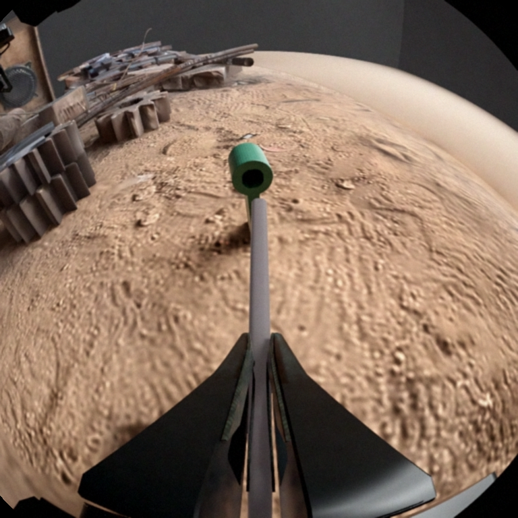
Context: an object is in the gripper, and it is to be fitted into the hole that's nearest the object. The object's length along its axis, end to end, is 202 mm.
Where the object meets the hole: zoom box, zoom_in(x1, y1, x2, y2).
zoom_in(200, 130, 310, 240)
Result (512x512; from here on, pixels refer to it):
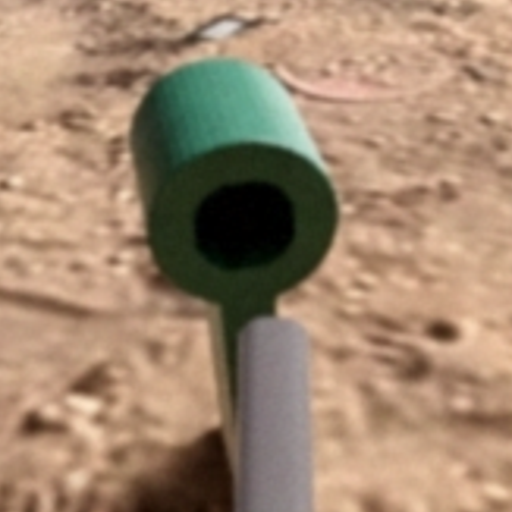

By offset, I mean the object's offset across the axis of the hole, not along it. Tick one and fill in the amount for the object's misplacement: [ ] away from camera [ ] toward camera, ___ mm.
Away from camera, 4.0 mm

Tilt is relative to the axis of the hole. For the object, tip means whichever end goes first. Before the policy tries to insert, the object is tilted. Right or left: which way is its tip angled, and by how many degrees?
Right, 12 degrees

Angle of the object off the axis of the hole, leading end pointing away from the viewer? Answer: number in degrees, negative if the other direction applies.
-3
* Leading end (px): (274,343)
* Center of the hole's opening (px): (244,226)
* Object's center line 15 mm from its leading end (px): (274,422)
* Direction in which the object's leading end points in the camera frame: [0.00, -0.82, 0.58]
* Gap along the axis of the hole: 2.46 cm
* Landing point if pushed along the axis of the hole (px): (244,250)
